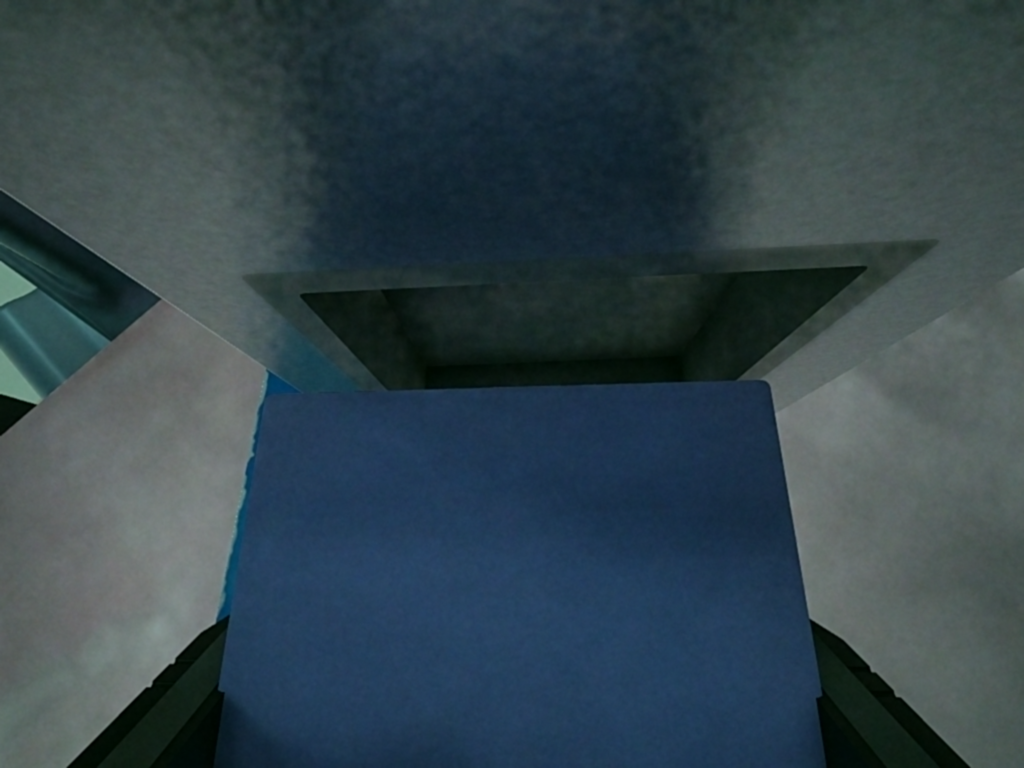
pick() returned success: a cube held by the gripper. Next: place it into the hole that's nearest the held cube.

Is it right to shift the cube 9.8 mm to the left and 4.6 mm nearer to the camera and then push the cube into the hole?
No. That move goes the wrong way. Tilt the cube's back end 3 degrees nearer to the camera, pivoting on its leading end. Twist it 2 degrees anticlockwise, as seen from its back end. Move the cube 9.8 mm to the right and 4.6 mm nearer to the camera. Then push it straight in.
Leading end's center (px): (517, 431)
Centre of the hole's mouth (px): (563, 378)
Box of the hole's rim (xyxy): [296, 265, 871, 429]
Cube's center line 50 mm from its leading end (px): (524, 712)
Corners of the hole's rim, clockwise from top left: (296, 293), (871, 265), (692, 420), (424, 429)
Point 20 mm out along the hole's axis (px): (569, 478)
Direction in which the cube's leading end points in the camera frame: [-0.02, -0.96, 0.28]
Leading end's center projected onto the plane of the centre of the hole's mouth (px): (516, 388)
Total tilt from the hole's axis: 3 degrees
